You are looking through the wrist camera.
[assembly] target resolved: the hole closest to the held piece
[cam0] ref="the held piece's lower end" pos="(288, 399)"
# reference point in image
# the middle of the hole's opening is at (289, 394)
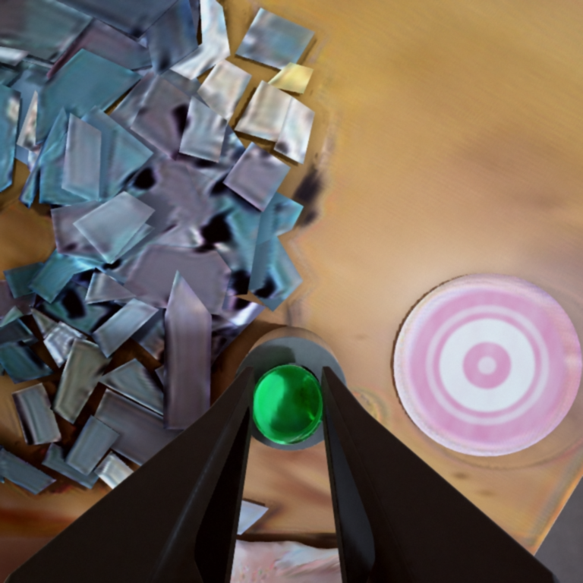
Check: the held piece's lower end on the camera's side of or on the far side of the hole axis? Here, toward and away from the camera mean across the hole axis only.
Camera's side

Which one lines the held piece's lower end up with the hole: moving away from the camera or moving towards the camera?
Away

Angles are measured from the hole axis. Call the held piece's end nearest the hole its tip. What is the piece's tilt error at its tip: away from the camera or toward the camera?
The tip is off by 15.0° away from the camera.

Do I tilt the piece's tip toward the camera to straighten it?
Yes.
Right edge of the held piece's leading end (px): (322, 402)
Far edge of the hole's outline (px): (287, 426)
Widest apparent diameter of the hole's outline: 65 px
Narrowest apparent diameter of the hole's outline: 63 px
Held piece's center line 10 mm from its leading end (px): (287, 403)
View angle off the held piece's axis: 9.3°
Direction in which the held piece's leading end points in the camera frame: [0.02, 0.23, 0.97]
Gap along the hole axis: 10.7 mm
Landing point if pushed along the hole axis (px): (289, 389)
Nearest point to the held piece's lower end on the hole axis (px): (288, 404)
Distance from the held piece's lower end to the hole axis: 2.5 mm
